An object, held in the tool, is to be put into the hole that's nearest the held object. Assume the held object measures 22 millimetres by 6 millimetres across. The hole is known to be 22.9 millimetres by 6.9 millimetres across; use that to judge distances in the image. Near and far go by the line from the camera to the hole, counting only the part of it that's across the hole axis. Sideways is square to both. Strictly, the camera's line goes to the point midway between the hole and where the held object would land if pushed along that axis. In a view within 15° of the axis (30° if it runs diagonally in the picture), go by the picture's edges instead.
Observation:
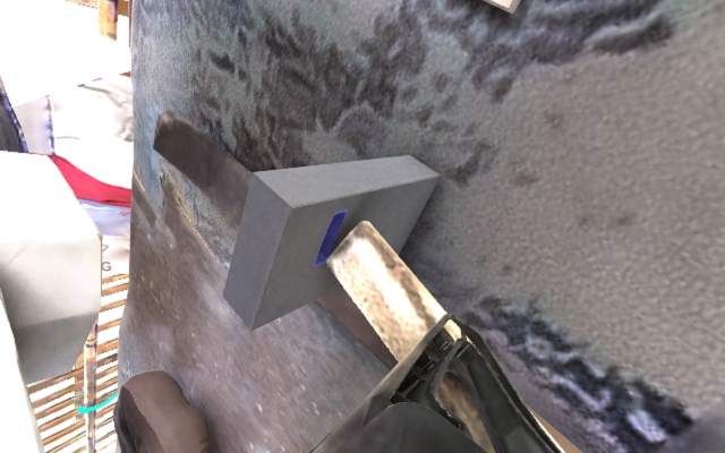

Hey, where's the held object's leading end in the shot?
(346, 242)
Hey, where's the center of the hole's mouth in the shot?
(329, 239)
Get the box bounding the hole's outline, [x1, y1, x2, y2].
[315, 212, 344, 264]
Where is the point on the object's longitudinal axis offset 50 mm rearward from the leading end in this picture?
(437, 358)
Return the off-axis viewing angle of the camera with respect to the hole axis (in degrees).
62.7°
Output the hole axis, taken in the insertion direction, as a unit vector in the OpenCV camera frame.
[-0.70, -0.58, 0.42]
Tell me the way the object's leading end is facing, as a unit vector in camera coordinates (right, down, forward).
[-0.58, -0.70, 0.42]
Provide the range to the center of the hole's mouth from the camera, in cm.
13.6 cm
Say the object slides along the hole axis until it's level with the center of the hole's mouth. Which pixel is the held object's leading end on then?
(339, 236)
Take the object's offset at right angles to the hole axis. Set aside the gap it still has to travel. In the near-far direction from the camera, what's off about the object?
It's too far from the camera.
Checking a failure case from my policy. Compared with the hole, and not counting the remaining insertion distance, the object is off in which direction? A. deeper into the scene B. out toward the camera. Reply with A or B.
A
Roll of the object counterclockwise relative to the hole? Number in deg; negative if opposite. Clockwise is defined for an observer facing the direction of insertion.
-18.1
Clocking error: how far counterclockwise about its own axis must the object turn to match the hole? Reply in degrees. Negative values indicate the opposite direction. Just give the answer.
18.1
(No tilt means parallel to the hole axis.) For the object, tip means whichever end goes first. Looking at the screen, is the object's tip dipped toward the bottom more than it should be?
No
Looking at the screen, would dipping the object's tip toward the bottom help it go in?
Yes
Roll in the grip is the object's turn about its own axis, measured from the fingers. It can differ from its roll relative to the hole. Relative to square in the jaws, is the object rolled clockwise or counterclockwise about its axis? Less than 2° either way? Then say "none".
Clockwise
